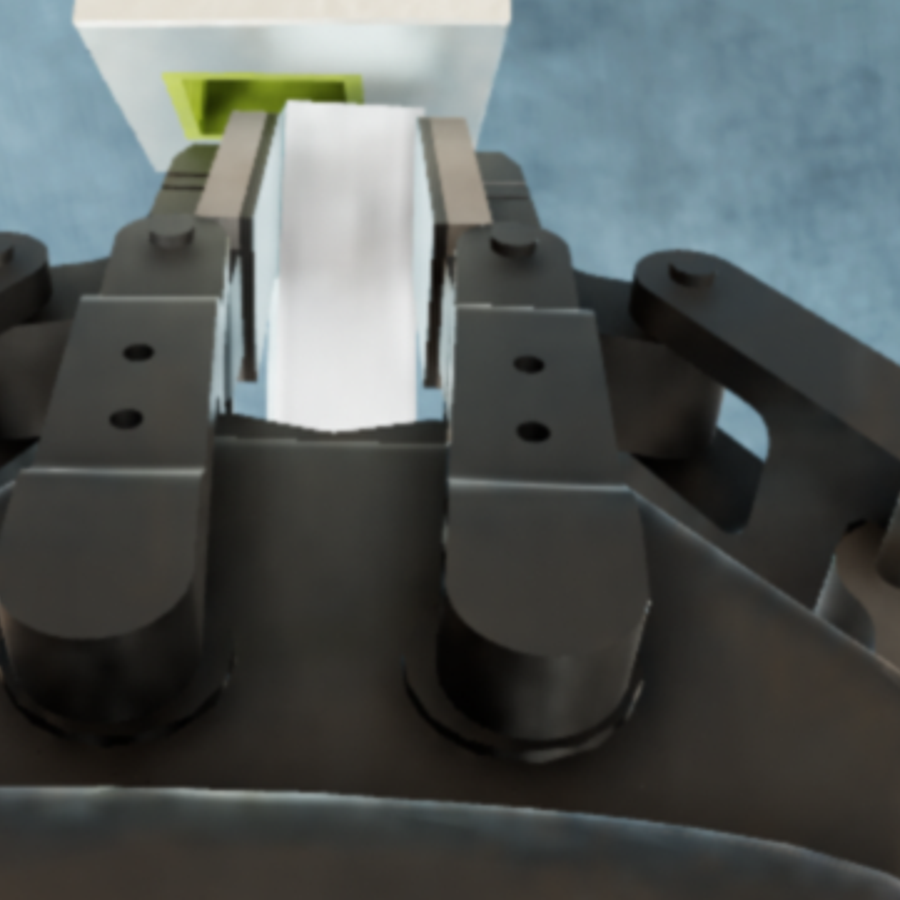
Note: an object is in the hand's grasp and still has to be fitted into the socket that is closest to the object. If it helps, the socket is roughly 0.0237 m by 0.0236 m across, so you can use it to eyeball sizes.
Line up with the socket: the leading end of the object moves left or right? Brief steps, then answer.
Leading end at (346, 118), socket at (268, 109)
Gap along the axis ≈ 2.2 mm
Pushed straight in, it lands at (346, 105)
Its miss has a component of 77.5 px right
Scale that way ≈ 6.67 px/mm
Offset = 77.5 / 6.67 = 11.6 mm
Answer: left

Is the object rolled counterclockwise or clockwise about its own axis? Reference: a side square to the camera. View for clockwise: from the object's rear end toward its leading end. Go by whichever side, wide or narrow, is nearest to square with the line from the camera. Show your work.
Across its leading end, its midline runs from (280, 115) to (411, 122)
Square to the camera, that would run from (280, 118) to (412, 119)
So it's rolled about 8° clockwise
Answer: clockwise

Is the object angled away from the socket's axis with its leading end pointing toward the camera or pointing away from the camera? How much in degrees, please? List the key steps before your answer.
If it were straight, the object would be seen about 69° from end-on
It's seen about 69° from end-on
Its rear end leans 69 - 69 = 0°
Answer: 0°

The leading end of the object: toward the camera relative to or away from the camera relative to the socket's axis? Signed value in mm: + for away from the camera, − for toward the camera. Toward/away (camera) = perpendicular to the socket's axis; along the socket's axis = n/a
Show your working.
Leading end at (346, 118), socket at (268, 109)
Gap along the axis ≈ 2.2 mm
Pushed straight in, it lands at (346, 105)
Its miss has a component of 5.8 px toward the camera
Scale that way ≈ 2.41 px/mm
Offset = 5.8 / 2.41 = 2.4 mm
Answer: -2.4

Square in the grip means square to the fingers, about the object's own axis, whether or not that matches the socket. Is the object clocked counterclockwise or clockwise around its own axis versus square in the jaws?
clockwise

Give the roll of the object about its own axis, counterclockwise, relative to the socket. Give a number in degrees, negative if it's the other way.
-9
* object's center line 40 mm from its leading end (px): (345, 389)
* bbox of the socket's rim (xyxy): [178, 79, 347, 135]
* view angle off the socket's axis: 69°
